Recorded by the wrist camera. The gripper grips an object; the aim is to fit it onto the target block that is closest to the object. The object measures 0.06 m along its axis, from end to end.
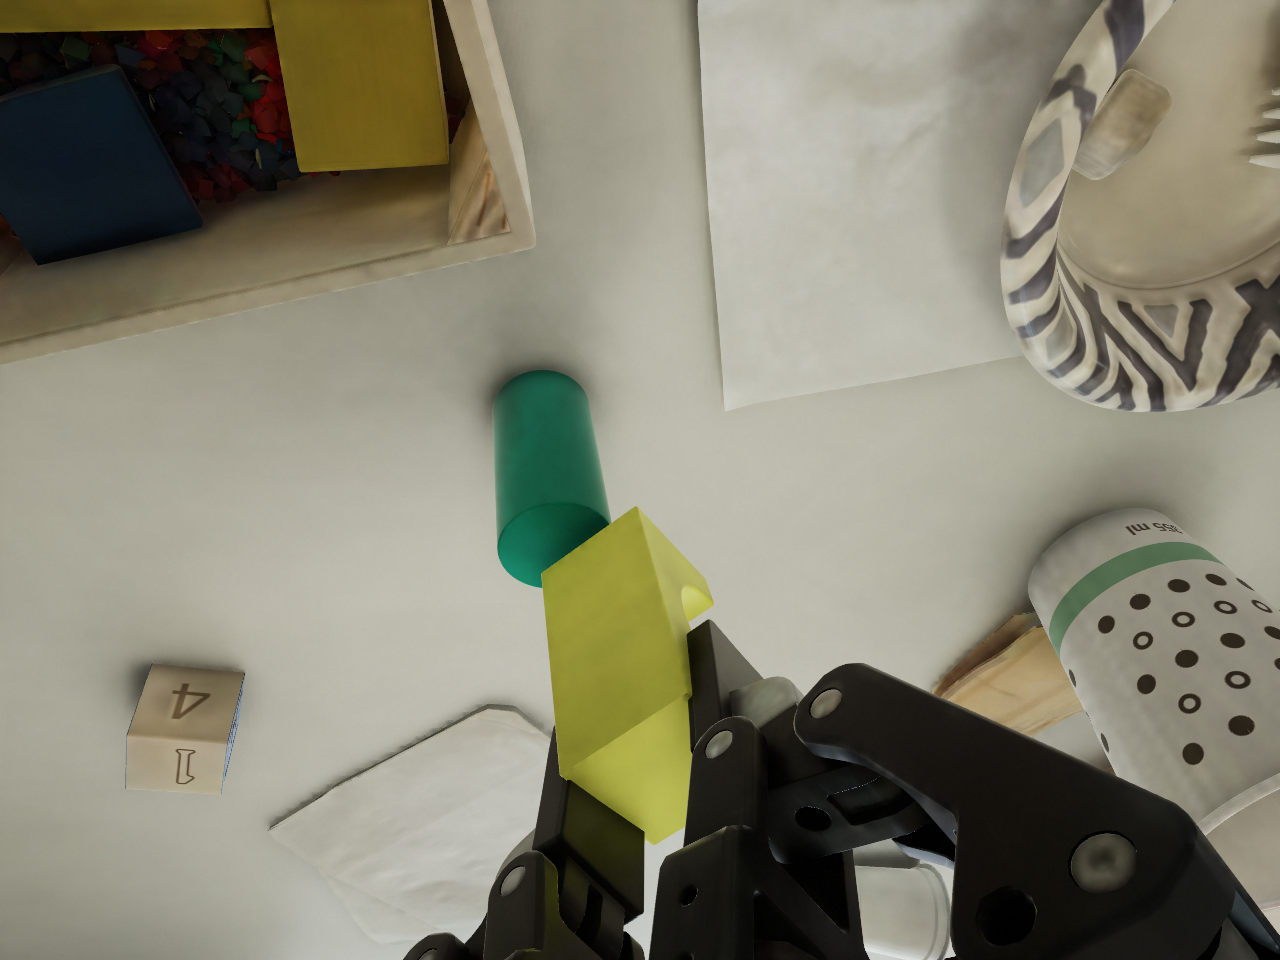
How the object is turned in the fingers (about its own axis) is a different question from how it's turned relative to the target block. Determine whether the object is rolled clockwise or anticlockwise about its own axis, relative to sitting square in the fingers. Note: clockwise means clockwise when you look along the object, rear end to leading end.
clockwise

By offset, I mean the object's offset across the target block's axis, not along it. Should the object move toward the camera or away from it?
toward

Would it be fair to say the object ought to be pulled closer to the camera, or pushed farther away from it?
pulled

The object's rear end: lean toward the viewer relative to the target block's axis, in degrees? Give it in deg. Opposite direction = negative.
7

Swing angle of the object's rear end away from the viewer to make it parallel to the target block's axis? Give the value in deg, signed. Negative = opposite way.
7

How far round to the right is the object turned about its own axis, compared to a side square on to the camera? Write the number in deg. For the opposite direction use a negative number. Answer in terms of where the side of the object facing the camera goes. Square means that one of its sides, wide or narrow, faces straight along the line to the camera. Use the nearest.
-27

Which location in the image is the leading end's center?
(624, 576)

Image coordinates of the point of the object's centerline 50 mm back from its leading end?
(659, 731)

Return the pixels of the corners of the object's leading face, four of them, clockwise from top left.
(539, 574), (636, 504), (706, 578), (613, 641)

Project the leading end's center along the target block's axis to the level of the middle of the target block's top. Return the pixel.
(620, 553)

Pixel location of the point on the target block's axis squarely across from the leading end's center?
(559, 570)

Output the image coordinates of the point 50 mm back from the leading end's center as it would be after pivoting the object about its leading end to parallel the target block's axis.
(658, 753)
